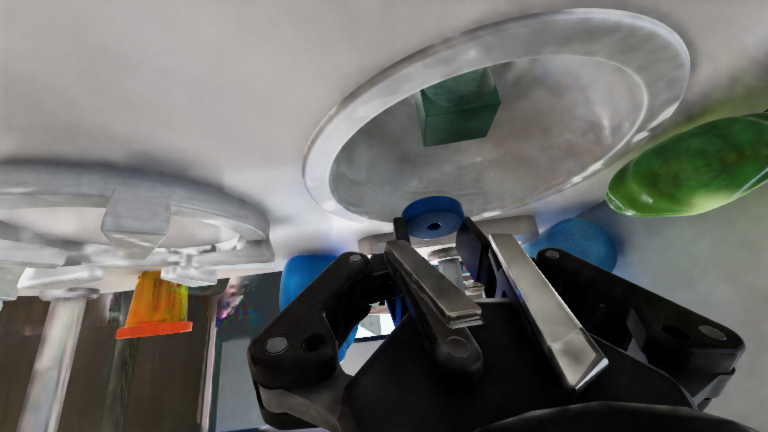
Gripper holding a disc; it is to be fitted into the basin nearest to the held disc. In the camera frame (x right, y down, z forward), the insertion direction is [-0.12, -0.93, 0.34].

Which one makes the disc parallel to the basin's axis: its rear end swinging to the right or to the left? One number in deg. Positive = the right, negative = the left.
-1
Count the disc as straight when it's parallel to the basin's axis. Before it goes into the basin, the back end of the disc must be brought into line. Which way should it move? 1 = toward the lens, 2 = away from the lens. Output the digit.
2
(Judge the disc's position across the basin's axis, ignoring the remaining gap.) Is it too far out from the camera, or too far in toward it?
Too far out from the camera, 18 mm.
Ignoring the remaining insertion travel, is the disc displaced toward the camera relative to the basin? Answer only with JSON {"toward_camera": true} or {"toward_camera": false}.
{"toward_camera": false}
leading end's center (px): (431, 211)
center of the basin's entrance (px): (468, 177)
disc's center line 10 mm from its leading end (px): (433, 226)
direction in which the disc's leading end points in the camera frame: [-0.06, -0.85, 0.52]
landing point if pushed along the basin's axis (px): (428, 199)
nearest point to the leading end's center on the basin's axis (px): (471, 191)
